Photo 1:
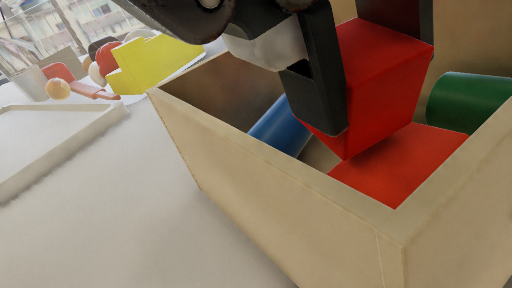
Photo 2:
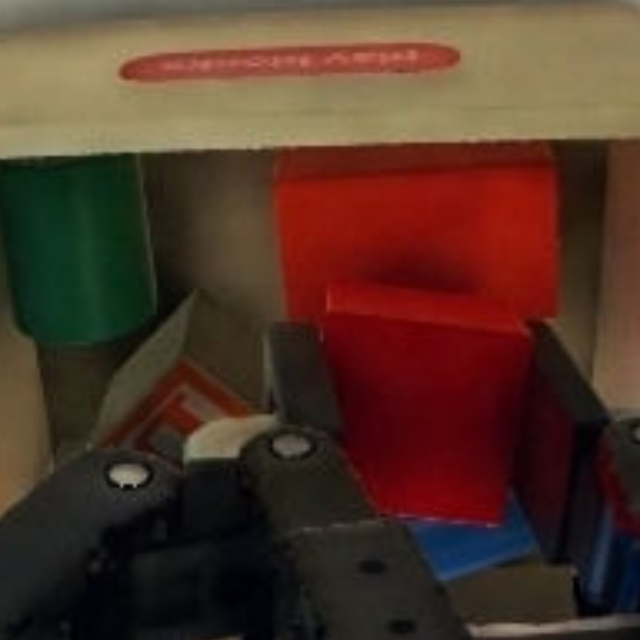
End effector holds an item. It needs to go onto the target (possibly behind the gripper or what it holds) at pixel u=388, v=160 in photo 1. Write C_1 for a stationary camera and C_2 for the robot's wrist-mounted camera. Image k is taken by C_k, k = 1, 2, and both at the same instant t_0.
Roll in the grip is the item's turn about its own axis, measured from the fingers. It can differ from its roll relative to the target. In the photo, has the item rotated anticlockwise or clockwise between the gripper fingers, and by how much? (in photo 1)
It has rotated 6° clockwise between the fingers.

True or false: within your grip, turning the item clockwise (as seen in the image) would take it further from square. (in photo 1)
True

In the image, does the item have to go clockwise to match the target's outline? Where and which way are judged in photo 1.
No.

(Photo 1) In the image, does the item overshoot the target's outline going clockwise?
Yes.

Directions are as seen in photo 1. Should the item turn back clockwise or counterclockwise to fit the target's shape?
counterclockwise

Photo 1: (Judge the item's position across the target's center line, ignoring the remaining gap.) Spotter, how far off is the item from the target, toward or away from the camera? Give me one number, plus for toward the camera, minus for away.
-13 mm

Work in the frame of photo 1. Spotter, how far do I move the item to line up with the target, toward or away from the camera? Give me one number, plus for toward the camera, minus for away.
+13 mm

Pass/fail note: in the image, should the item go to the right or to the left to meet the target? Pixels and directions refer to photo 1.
To the right

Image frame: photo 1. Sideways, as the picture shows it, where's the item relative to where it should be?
Too far left

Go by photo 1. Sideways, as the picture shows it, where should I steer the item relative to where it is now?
Further right

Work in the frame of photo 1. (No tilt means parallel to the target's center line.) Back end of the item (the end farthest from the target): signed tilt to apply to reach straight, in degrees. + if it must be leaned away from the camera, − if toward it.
11°

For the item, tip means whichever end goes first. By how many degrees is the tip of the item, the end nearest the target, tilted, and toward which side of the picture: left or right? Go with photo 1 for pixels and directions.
12° to the left

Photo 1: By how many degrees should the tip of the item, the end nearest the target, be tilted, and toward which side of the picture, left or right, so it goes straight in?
12° to the right

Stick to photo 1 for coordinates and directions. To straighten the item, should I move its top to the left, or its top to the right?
Top to the left
